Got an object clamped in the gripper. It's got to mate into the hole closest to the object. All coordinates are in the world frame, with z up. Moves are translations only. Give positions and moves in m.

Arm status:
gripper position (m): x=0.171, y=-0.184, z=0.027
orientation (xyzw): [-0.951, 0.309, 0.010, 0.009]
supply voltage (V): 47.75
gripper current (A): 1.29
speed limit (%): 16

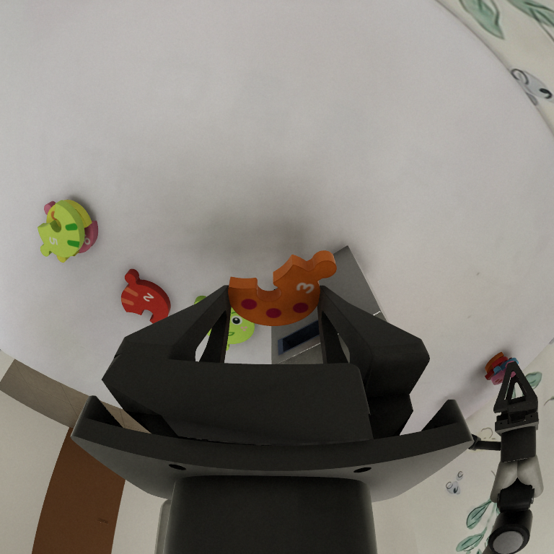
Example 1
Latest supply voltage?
47.75 V
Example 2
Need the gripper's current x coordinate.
0.171 m
